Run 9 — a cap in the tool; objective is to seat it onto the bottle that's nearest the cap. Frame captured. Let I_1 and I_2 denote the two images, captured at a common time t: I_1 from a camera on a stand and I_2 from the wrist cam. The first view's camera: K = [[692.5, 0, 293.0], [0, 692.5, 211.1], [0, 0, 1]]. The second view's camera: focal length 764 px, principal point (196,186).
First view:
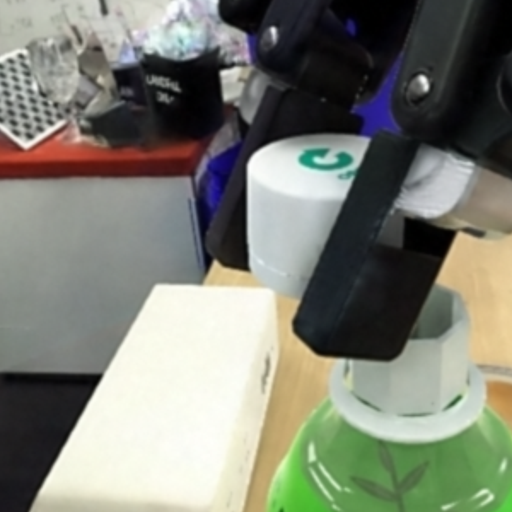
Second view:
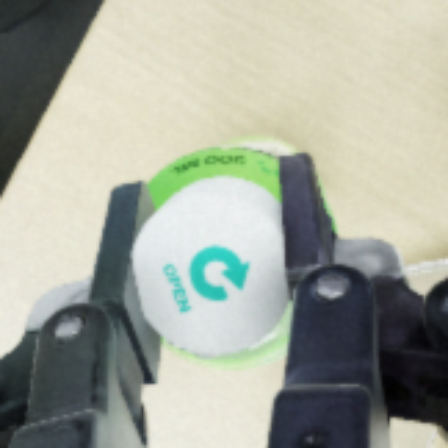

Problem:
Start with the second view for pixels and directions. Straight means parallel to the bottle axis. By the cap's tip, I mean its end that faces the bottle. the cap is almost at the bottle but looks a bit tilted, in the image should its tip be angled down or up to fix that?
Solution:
its tip should be angled down.

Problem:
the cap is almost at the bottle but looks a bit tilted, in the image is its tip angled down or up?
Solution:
its tip is angled up.

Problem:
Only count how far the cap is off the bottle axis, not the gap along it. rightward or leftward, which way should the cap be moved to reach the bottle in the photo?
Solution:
leftward

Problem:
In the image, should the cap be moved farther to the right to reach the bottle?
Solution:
No

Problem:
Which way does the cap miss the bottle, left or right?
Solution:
right

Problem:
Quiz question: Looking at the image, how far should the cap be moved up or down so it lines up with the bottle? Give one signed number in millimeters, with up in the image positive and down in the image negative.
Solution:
-14.5 mm
